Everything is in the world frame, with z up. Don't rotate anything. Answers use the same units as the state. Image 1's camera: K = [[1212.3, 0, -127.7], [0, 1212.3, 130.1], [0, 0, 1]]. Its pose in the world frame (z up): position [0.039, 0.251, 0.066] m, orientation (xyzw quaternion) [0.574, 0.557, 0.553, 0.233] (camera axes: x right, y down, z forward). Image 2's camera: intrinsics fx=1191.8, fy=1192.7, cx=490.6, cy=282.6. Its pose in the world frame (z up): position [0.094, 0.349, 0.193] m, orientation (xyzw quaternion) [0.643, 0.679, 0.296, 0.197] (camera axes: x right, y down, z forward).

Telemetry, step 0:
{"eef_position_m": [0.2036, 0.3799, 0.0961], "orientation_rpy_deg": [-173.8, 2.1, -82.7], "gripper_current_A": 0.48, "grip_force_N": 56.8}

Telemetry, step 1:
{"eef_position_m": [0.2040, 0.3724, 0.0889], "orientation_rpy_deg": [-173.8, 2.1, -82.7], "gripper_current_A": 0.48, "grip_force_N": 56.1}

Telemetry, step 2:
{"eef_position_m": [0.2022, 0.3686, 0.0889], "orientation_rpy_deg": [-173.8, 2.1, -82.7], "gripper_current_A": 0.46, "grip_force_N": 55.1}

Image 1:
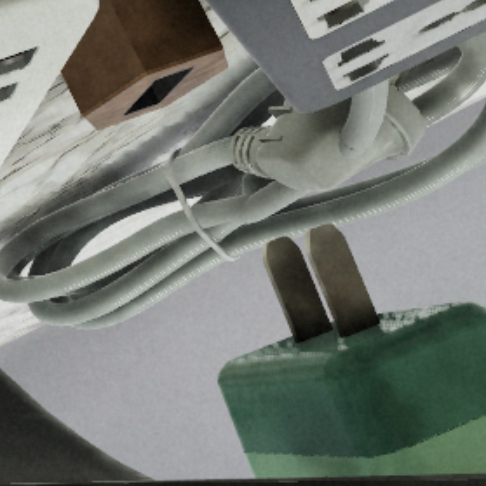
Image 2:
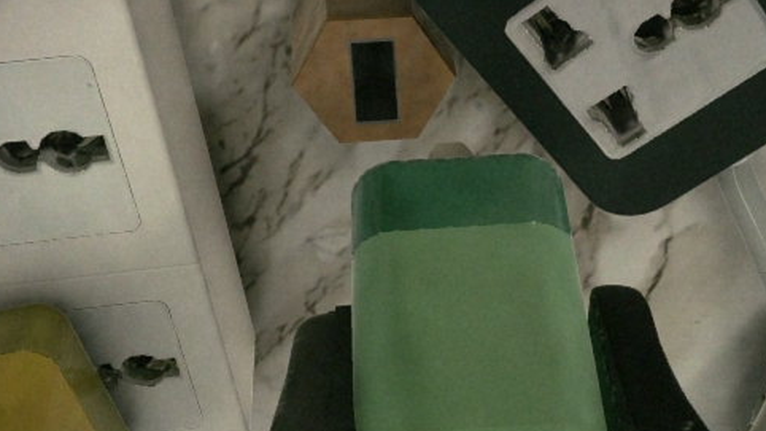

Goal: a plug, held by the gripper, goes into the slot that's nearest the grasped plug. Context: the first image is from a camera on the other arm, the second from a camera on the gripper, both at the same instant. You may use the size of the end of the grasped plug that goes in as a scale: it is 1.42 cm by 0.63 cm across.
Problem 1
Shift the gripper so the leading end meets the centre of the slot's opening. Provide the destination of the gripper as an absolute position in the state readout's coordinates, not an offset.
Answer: [0.2036, 0.3587, 0.0608]
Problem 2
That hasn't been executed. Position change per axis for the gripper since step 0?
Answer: [-0.0014, -0.0113, -0.0072]
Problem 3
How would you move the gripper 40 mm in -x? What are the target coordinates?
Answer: [0.1622, 0.3686, 0.0889]
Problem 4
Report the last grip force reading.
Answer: 55.1 N
